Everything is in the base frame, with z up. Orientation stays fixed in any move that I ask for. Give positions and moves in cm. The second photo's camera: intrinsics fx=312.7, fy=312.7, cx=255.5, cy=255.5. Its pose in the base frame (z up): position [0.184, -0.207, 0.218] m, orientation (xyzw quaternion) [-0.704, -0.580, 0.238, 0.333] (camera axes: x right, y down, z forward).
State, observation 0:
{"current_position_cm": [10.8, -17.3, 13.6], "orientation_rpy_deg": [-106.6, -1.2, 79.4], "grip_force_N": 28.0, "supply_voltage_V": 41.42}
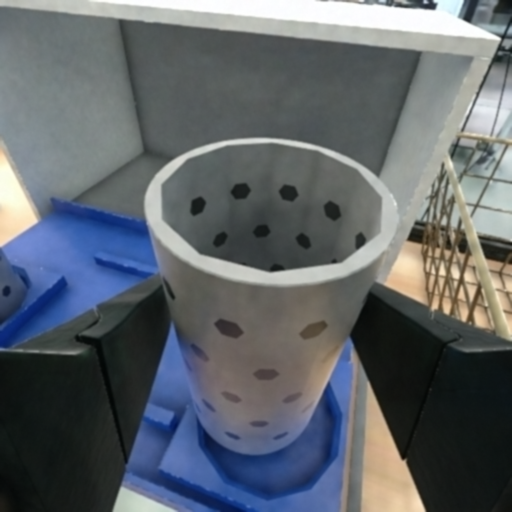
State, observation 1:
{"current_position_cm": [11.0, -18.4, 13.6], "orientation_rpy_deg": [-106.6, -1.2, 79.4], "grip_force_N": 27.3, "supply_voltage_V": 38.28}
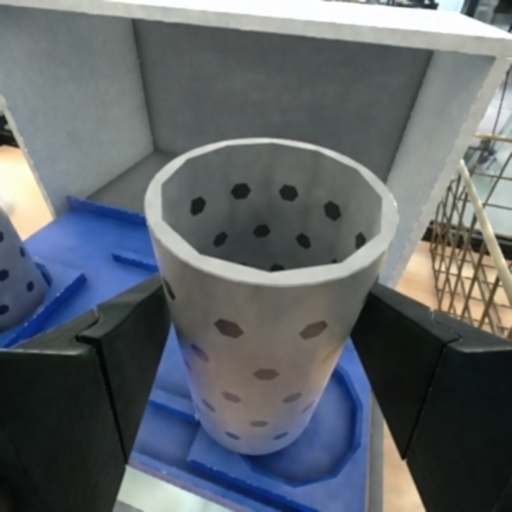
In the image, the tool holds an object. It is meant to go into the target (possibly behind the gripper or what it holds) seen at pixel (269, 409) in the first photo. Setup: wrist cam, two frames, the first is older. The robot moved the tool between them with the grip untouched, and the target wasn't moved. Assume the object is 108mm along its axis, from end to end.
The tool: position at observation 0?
[10.8, -17.3, 13.6]
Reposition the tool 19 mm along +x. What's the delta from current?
[1.9, 0.0, 0.0]
